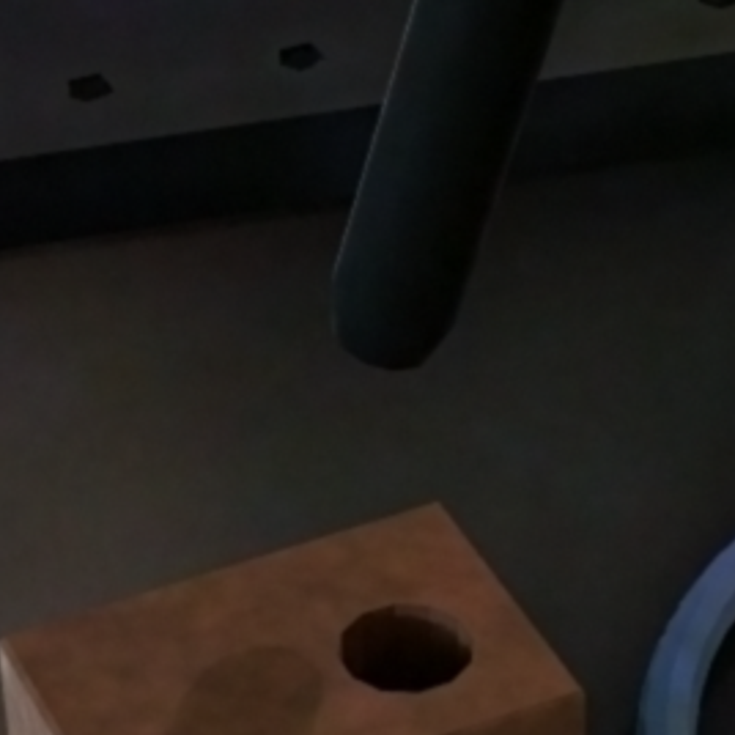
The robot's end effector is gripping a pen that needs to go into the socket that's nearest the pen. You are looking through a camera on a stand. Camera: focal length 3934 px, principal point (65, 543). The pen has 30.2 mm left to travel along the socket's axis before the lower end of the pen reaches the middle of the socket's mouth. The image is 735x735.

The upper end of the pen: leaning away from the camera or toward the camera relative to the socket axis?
toward
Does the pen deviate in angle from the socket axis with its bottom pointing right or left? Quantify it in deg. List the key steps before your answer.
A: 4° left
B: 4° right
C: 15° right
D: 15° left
Bottom at (384, 333)
30 mm back along its center line: (474, 47)
If it were straight, that would be at (373, 20)
The difference has a component of 99.6 px right
At about 13.06 px/mm, that's 99.6 / 13.06 = 7.6 mm
Its upper end leans asin(7.6 / 30) = 15° that way, so its bottom points left
Answer: D
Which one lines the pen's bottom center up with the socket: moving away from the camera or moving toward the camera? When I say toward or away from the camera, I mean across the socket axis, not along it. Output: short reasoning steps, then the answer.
Bottom at (384, 333), socket at (405, 647)
Gap along the axis ≈ 30.2 mm
Pushed straight in, it lands at (393, 613)
Its miss has a component of 34.7 px away from the camera
Scale that way ≈ 7.56 px/mm
Offset = 34.7 / 7.56 = 4.6 mm
Answer: toward
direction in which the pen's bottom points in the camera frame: [-0.17, 0.69, 0.70]
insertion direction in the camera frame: [0.08, 0.77, 0.63]
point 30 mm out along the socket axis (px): (397, 368)
